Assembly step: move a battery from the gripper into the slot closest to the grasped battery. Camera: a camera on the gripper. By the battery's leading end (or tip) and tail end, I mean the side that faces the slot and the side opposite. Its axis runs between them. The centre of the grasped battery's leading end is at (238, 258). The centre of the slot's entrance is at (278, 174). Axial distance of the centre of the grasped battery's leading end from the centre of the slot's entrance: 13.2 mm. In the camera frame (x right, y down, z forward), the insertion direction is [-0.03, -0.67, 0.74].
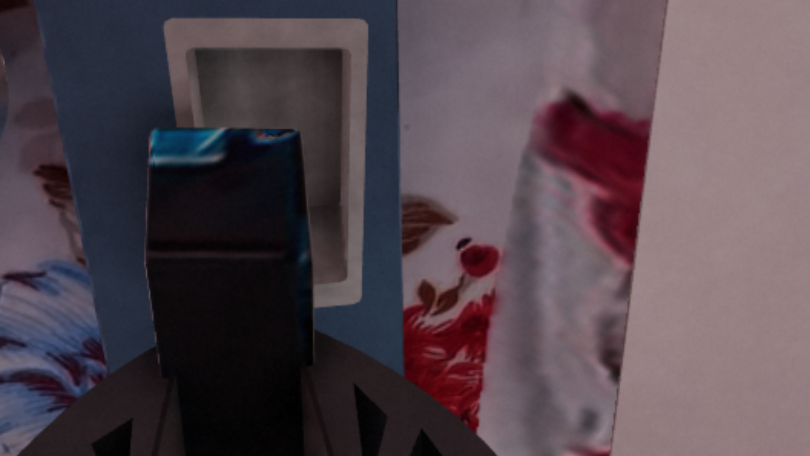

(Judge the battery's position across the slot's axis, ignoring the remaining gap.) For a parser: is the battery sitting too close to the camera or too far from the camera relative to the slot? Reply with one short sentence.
It is too far from the camera.
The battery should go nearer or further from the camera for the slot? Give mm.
Nearer, 2.0 mm.
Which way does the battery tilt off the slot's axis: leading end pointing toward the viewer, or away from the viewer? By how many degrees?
away, 8°
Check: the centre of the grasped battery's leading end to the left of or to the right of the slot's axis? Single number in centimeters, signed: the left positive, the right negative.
0.56
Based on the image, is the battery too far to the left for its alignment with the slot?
Yes
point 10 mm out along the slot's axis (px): (281, 227)
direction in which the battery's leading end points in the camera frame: [-0.03, -0.56, 0.83]
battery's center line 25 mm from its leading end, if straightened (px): (242, 413)
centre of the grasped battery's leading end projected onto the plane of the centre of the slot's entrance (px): (237, 186)
